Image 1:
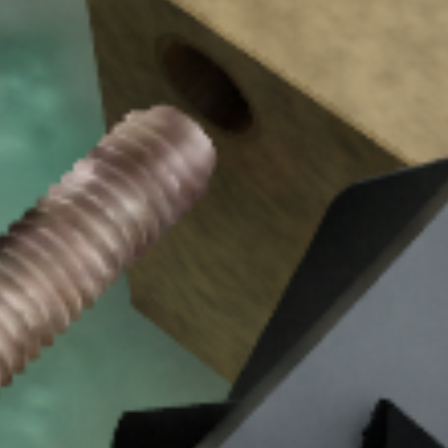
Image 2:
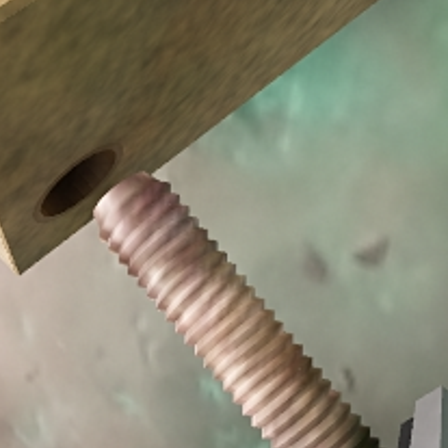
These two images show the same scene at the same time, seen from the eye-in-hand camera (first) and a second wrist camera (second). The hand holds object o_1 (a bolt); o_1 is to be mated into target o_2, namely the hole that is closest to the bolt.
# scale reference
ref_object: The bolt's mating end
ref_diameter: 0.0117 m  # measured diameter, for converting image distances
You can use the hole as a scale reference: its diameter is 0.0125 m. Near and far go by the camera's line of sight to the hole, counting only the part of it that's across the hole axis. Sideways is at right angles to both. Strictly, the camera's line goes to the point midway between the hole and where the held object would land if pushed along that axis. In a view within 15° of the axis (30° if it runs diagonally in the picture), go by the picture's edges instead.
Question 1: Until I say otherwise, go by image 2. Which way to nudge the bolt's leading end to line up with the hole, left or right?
Left

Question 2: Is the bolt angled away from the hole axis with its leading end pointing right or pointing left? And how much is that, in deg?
Right, 2°

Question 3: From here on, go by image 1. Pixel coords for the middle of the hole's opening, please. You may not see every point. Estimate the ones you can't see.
(207, 88)

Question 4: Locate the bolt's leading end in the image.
(184, 137)

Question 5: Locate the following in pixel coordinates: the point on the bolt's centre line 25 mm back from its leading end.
(19, 295)

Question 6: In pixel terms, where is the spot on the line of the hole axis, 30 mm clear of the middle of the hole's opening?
(5, 281)

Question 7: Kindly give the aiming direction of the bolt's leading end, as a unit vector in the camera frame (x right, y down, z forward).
[0.70, -0.57, 0.43]

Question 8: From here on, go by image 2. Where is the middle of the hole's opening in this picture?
(79, 183)

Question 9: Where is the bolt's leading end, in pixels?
(121, 195)

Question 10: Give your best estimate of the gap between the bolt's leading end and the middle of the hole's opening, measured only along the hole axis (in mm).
4.7 mm

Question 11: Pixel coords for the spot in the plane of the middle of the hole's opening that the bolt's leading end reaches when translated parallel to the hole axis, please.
(96, 167)

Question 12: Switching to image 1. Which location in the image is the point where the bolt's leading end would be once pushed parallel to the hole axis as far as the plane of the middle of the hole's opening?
(213, 108)

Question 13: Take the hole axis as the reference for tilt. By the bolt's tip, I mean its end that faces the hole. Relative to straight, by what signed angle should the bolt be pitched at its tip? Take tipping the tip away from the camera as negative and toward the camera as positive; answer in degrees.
+3°

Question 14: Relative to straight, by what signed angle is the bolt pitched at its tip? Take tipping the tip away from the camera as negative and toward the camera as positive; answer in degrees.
-3°
